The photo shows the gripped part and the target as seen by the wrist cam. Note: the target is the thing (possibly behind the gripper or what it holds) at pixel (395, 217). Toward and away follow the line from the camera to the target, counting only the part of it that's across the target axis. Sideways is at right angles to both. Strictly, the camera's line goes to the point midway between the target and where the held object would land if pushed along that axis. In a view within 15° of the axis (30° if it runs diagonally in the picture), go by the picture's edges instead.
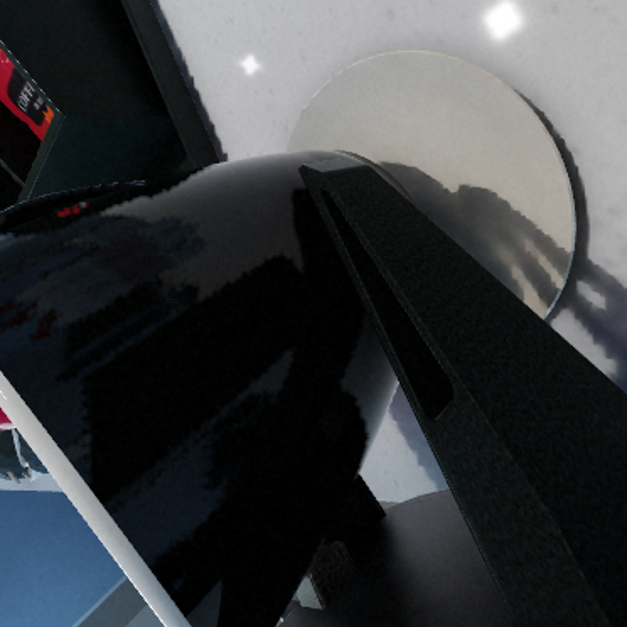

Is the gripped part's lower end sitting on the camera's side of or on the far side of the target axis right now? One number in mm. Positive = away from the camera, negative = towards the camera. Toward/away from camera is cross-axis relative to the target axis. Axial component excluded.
+12.2
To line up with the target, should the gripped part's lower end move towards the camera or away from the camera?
towards
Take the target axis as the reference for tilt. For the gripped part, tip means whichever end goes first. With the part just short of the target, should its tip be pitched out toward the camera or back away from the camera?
Back away from the camera
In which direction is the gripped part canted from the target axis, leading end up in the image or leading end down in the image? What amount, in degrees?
up, 11°
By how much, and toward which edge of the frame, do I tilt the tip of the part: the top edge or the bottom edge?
11° toward the bottom edge
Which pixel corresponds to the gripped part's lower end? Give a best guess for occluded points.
(350, 233)
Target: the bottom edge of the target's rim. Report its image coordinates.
(463, 357)
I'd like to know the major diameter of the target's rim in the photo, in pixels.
308 px
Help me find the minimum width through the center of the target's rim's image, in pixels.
267 px
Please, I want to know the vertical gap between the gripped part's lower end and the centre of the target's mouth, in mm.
13.0 mm
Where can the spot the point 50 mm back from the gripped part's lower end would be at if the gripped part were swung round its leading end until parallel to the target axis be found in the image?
(238, 286)
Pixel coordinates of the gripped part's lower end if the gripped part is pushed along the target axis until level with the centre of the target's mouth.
(369, 224)
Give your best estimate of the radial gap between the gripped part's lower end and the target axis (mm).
12.3 mm
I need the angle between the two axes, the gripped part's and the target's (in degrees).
14°
